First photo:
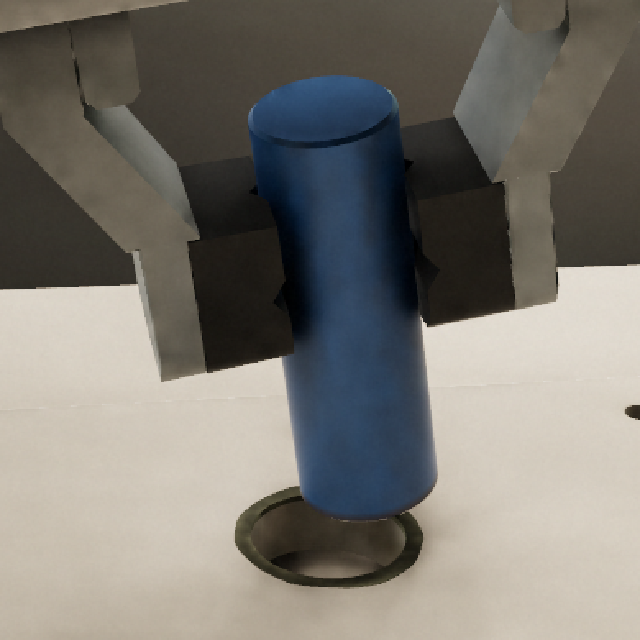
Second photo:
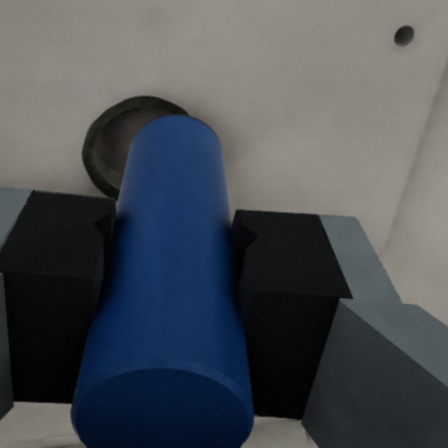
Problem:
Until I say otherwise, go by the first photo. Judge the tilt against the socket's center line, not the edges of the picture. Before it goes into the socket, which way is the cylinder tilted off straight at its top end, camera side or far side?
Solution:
Camera side
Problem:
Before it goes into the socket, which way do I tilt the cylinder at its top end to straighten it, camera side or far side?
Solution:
Far side
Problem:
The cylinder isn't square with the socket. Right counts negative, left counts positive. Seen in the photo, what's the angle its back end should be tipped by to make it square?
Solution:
-9°
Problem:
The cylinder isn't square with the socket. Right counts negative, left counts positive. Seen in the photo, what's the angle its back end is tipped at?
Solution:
9°
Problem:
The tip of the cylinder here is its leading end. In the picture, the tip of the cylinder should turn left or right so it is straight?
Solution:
left
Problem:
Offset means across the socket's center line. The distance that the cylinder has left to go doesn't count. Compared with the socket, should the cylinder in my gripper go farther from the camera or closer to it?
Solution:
It should go closer to the camera.
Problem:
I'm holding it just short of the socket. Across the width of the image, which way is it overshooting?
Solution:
To the right.
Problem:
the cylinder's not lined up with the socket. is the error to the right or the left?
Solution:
to the right
